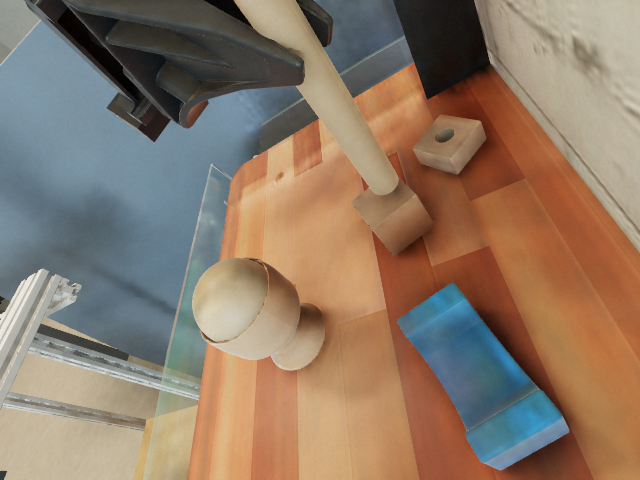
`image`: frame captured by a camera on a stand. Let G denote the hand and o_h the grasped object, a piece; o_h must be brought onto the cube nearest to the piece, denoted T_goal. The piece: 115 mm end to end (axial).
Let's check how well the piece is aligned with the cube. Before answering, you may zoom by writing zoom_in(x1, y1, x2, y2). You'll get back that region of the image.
zoom_in(280, 110, 460, 290)
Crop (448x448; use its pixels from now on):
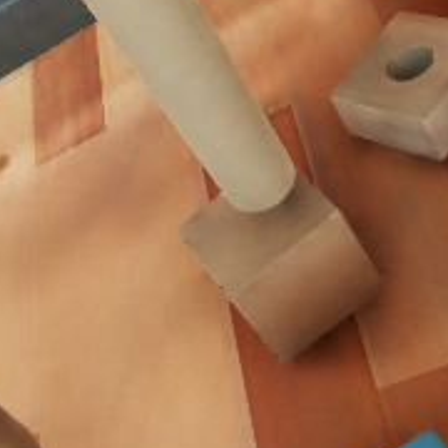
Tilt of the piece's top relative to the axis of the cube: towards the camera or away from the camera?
Towards
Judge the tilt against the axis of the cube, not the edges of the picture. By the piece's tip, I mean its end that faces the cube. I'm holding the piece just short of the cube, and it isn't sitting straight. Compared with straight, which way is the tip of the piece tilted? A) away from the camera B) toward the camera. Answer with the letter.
A
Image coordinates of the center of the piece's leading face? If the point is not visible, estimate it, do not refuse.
[260, 181]
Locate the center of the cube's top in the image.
[252, 220]
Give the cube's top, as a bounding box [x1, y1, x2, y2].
[174, 147, 341, 298]
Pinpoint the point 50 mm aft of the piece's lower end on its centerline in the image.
[164, 25]
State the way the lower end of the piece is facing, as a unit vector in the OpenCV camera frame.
[0.47, 0.40, 0.79]
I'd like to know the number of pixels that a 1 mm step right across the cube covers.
4.6
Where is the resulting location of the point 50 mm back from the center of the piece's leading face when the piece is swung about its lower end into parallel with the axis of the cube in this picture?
[142, 6]
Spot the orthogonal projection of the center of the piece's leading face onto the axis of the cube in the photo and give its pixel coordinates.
[237, 198]
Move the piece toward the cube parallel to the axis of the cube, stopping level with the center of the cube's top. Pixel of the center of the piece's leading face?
[275, 203]
